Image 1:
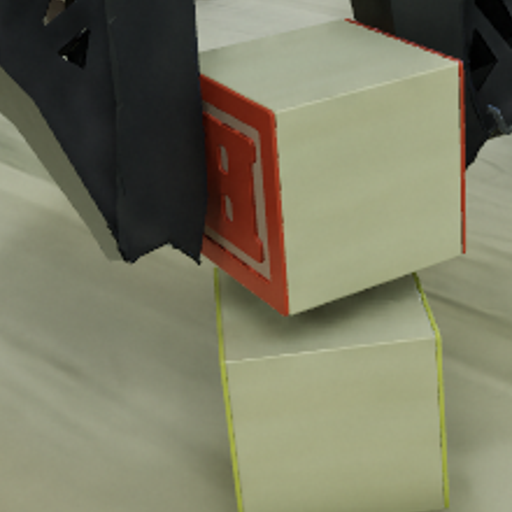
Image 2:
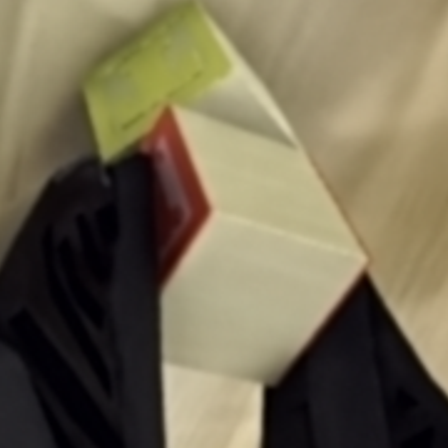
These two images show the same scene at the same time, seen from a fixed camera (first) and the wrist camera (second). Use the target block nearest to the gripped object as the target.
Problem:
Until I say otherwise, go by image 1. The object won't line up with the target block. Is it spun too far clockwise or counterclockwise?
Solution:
It's spun 26° too far counterclockwise.
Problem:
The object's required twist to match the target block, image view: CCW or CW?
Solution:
CW
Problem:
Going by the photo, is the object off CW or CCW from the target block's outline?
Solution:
It's off 26° CCW.
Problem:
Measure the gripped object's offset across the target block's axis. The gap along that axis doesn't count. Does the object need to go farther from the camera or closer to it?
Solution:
Closer to the camera, by 4 mm.
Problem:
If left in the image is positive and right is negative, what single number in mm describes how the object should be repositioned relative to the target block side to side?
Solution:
+1 mm
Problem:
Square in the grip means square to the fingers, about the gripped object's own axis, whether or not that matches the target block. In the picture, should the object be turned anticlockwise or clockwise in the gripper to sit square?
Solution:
clockwise
